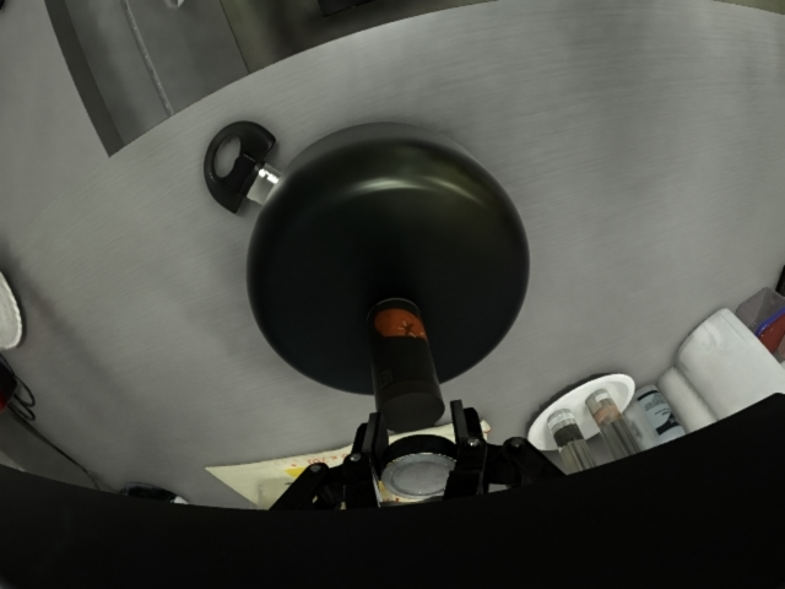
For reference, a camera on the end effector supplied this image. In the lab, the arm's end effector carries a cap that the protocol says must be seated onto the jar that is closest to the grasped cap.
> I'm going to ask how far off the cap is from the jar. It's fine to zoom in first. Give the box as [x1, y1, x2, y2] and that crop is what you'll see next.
[330, 330, 520, 520]
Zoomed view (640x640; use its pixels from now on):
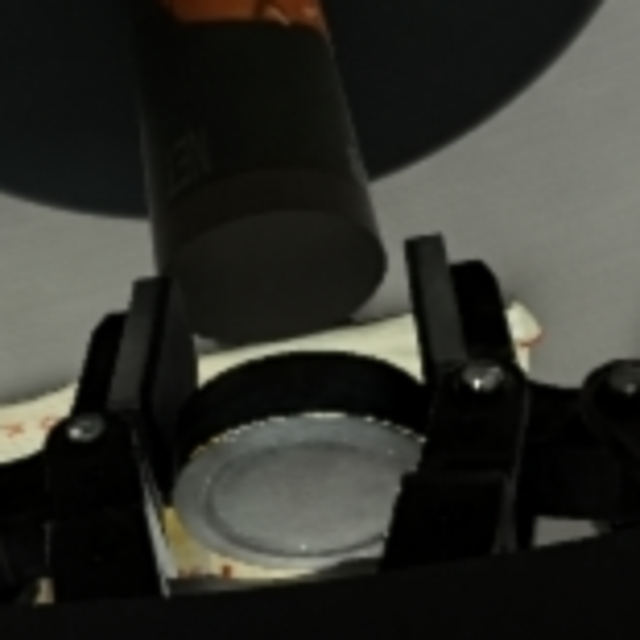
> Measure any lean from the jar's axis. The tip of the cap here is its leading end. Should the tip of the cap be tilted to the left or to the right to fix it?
The tip should be tilted to the left.
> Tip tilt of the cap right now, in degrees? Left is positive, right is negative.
-6°
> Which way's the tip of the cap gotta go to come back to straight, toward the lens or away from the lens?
Toward
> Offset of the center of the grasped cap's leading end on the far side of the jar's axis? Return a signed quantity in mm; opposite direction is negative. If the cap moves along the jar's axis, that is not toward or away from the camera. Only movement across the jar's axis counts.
-7
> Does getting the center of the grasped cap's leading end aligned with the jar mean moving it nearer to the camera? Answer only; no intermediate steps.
no
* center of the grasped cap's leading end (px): [307, 434]
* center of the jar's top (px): [273, 283]
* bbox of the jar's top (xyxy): [157, 210, 386, 346]
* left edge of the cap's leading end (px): [175, 446]
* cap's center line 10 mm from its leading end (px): [310, 486]
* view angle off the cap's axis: 53°
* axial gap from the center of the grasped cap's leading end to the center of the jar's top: 34 mm
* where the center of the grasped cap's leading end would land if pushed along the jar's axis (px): [273, 259]
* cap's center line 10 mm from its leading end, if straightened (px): [318, 491]
